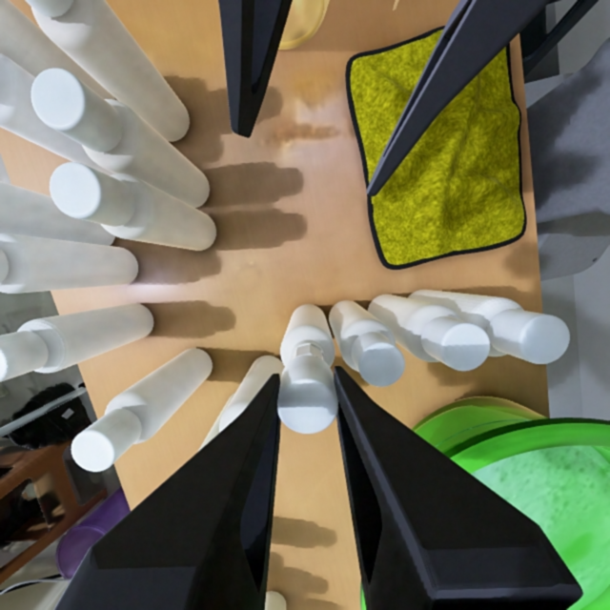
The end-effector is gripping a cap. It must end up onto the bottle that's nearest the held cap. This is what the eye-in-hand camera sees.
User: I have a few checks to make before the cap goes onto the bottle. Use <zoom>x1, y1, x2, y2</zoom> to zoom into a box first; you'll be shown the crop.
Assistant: <zoom>250, 310, 360, 420</zoom>
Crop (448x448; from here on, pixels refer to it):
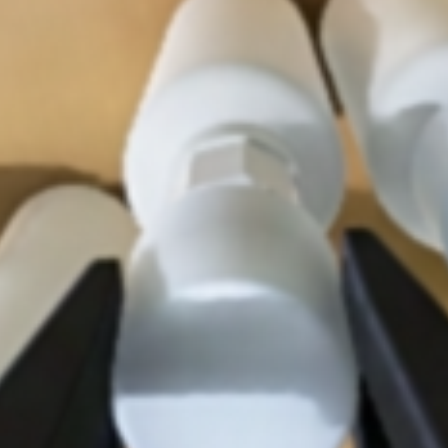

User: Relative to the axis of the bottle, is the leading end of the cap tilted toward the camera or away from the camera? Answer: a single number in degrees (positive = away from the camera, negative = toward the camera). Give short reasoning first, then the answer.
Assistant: Leading end at [233, 280]
20 mm back along its center line: [234, 382]
If it were straight, that would be at [231, 368]
The difference has a component of 14.9 px away from the camera
At about 9.28 px/mm, that's 14.9 / 9.28 = 1.6 mm
Its back end leans asin(1.6 / 20) = 5° that way, so its leading end points toward the camera
Answer: -5

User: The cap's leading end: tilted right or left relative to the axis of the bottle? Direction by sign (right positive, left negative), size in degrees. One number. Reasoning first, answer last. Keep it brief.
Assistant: Leading end at [233, 280]
20 mm back along its center line: [234, 382]
If it were straight, that would be at [231, 368]
The difference has a component of 3.4 px right
At about 9.96 px/mm, that's 3.4 / 9.96 = 0.3 mm
Its back end leans asin(0.3 / 20) = 1° that way, so its leading end points left
Answer: -1

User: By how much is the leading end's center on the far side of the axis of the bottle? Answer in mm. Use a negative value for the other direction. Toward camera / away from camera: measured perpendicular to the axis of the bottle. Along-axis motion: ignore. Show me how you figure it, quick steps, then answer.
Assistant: Leading end at [233, 280], bottle at [234, 245]
Gap along the axis ≈ 13.7 mm
Pushed straight on, it lands at [234, 234]
Its miss has a component of 10.9 px toward the camera
Scale that way ≈ 7.13 px/mm
Offset = 10.9 / 7.13 = 1.5 mm
Answer: -1.5

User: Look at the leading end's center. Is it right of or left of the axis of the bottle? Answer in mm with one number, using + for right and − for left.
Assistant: 0.0
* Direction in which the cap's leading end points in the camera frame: [0.00, -0.23, 0.97]
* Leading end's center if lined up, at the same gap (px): [233, 292]
